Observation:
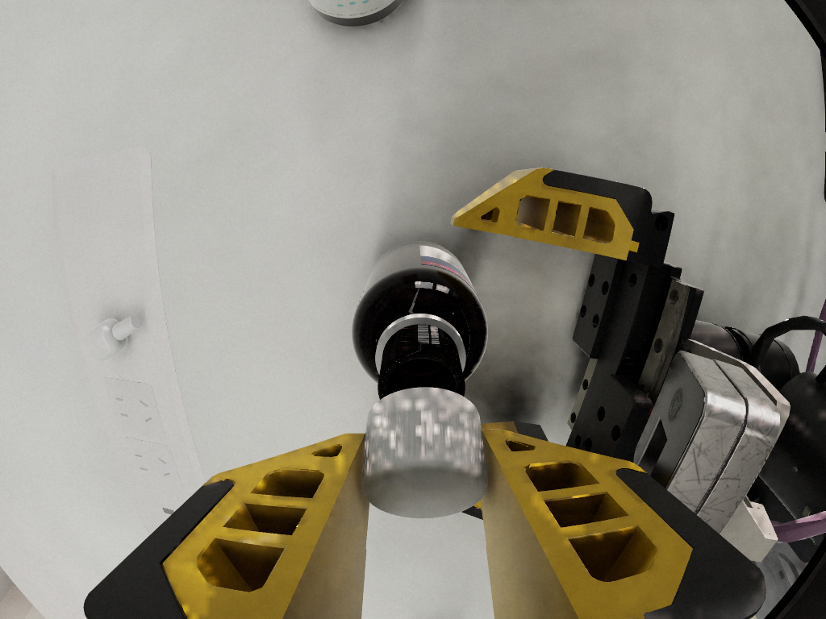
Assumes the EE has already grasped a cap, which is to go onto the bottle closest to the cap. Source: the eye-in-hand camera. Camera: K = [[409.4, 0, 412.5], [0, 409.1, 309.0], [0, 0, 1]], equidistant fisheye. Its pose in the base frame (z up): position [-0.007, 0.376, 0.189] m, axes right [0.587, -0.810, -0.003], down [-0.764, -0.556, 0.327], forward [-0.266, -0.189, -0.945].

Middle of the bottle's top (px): [421, 389]
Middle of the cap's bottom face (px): [423, 424]
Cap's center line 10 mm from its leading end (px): [424, 458]
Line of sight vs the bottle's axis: 30°
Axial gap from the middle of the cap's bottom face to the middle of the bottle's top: 12.1 mm
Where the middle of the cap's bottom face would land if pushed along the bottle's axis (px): [422, 398]

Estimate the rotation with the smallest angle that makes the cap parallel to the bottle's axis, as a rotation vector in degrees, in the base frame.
[-11, 14, 0]

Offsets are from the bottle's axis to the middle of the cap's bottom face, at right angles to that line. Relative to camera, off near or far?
Far

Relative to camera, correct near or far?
Near

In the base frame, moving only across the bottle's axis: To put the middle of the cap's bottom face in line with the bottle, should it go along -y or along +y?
+y

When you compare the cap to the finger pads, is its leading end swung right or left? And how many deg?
0°

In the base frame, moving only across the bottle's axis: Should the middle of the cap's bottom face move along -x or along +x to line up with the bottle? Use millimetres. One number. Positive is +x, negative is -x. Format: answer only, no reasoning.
2.1

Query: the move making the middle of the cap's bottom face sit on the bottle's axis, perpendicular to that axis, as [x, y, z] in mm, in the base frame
[2.1, 1.8, 0.0]

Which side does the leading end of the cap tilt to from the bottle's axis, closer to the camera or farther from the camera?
Closer

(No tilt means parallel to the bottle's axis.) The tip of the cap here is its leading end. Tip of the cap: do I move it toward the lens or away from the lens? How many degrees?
Away from the lens, 18°
